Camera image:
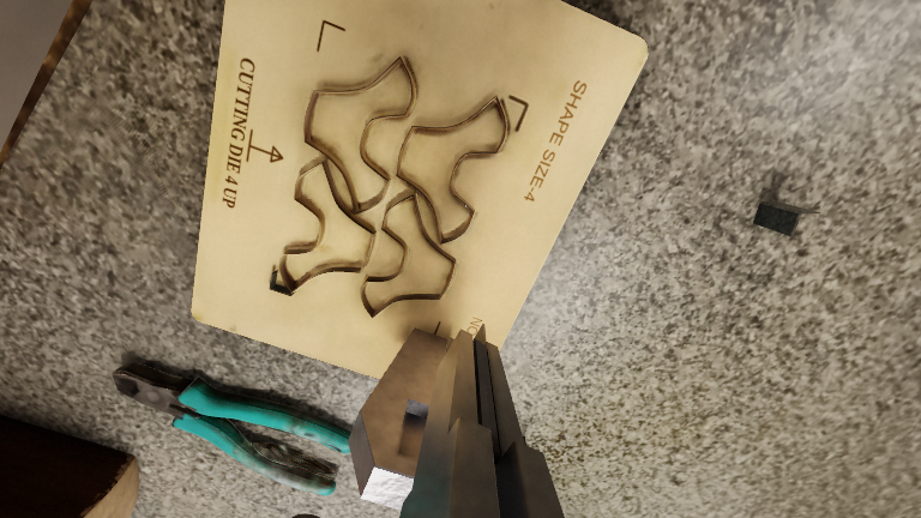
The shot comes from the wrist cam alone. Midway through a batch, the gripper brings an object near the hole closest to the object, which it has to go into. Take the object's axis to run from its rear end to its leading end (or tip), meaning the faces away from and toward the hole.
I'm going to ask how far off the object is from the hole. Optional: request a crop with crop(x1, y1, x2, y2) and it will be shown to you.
crop(320, 260, 570, 510)
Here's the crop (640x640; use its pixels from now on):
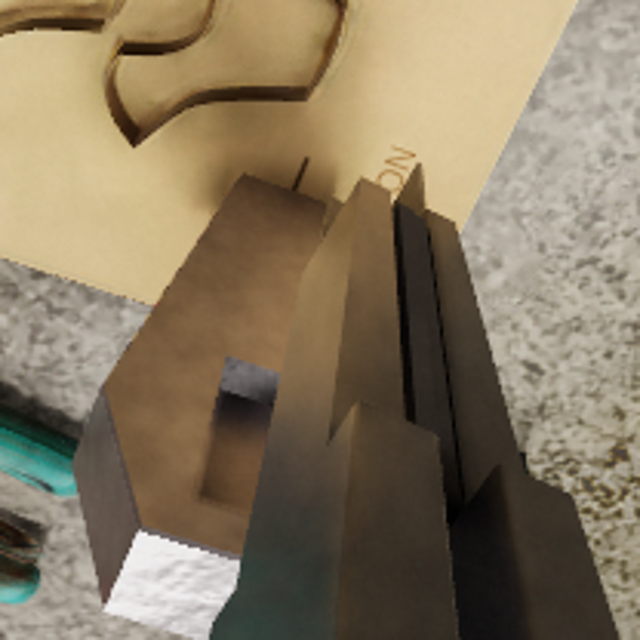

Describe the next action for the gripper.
Tilt the object's rear end 5 degrees left and 12 degrees closer to the camera, pivoting on its leading end. Turn it 6 degrees counterclockwise, as seen from its rear end. Shift the object 2.6 mm left. Then guide it straight in.

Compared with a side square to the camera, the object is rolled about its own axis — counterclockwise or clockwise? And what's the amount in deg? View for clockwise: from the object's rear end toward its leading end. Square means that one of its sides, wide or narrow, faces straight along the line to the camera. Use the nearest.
Counterclockwise, 10 degrees
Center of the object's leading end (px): (351, 250)
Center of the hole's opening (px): (246, 431)
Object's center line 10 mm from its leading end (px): (387, 188)
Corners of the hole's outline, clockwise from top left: (226, 355), (289, 376), (269, 521), (193, 497)
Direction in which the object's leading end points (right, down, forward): [-0.49, 0.86, 0.15]
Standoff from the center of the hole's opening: 37.1 mm
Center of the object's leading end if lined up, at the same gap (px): (334, 240)
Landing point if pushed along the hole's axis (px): (261, 440)
